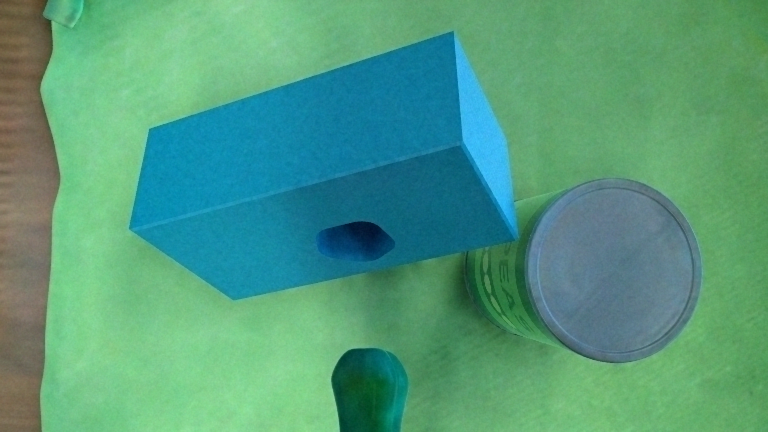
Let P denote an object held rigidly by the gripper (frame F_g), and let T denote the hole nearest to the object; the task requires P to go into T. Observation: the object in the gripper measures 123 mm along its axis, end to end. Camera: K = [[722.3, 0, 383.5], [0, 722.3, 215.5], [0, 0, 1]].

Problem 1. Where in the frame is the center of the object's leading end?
[369, 349]
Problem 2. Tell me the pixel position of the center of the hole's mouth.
[355, 242]
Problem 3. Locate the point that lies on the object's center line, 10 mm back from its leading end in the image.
[368, 395]
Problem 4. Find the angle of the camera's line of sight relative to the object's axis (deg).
81
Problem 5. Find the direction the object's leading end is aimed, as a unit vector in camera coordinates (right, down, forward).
[0.00, -0.94, 0.34]
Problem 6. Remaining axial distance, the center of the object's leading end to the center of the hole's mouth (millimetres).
24 mm
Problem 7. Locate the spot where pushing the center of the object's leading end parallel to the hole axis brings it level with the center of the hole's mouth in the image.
[369, 256]
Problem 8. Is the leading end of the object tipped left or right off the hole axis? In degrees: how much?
0 deg
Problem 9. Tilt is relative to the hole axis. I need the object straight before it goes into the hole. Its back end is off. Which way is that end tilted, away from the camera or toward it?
Away from the camera.
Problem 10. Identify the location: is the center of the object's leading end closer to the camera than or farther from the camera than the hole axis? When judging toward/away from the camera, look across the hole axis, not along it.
farther
